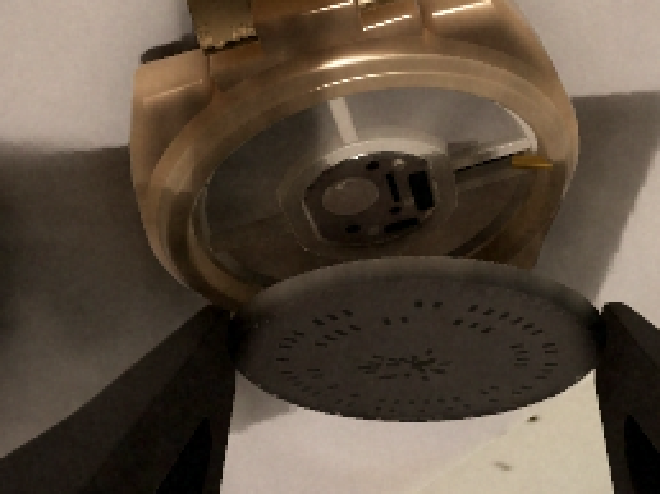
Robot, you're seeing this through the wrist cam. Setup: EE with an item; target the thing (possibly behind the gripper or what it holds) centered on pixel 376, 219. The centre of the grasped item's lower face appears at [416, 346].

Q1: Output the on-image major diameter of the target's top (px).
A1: 415 px

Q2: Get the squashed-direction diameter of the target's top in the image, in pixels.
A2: 244 px

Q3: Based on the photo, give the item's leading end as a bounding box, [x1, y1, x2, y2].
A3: [228, 253, 605, 410]

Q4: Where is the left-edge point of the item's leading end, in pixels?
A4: [234, 355]

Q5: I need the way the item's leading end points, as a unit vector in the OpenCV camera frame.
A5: [-0.01, -0.74, 0.67]

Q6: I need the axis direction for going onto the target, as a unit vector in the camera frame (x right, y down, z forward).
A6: [-0.23, -0.68, 0.70]

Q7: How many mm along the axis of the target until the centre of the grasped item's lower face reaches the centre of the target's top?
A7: 6.3 mm

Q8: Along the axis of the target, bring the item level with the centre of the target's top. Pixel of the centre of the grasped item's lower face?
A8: [406, 306]

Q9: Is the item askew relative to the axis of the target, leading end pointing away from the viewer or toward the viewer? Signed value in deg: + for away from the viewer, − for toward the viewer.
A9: -2

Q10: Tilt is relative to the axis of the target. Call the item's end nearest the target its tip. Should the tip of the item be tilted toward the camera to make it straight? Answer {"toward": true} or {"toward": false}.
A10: {"toward": false}

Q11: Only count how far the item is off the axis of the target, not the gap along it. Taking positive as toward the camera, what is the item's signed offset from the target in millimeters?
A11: -23.2 mm

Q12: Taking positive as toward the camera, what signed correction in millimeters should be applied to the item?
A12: +23.2 mm

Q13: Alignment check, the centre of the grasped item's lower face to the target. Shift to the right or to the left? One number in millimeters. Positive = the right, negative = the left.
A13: -1.1

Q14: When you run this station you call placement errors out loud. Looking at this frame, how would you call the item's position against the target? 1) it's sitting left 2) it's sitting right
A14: 2

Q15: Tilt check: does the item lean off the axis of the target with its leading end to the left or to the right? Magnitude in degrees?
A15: Right, 13°

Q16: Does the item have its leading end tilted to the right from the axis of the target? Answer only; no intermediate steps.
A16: Yes
